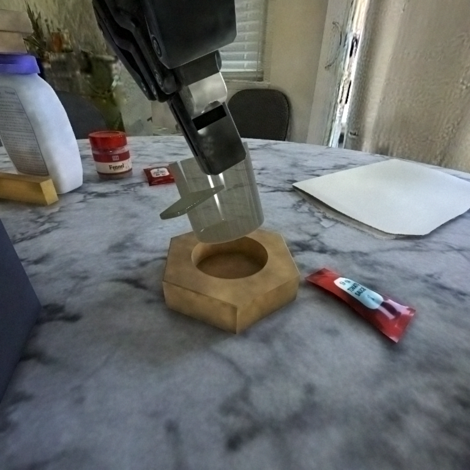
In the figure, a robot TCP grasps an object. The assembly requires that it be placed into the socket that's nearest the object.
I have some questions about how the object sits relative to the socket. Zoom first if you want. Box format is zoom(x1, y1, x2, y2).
zoom(130, 160, 290, 320)
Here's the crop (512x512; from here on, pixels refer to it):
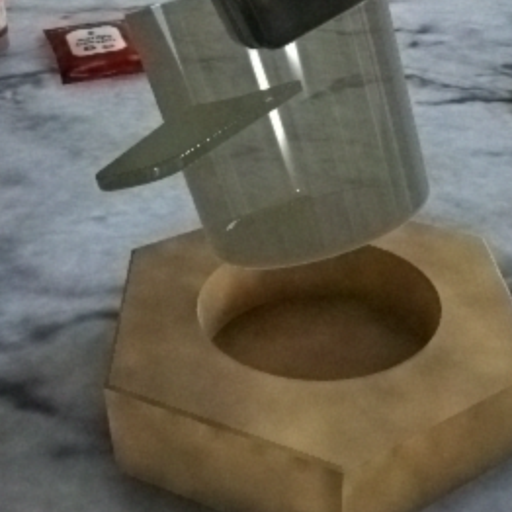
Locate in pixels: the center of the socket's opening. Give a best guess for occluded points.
(319, 300)
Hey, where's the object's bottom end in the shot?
(322, 224)
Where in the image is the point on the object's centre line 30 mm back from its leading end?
(278, 74)
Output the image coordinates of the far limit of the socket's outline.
(320, 237)
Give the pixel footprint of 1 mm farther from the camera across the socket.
2.8
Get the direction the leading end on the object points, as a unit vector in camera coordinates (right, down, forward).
[0.27, 0.91, 0.32]
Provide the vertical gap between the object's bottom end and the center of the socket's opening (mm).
18.3 mm
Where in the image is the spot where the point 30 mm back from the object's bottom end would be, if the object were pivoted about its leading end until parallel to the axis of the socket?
(324, 77)
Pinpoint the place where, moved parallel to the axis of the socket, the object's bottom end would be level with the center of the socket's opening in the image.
(321, 301)
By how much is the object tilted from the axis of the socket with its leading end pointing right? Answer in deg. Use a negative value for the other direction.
+17
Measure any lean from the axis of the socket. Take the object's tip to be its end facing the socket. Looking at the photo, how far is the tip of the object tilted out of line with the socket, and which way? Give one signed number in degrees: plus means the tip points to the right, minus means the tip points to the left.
17°
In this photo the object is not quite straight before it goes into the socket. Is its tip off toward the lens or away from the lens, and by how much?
Toward the lens, 12°
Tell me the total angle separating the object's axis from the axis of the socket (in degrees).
21°
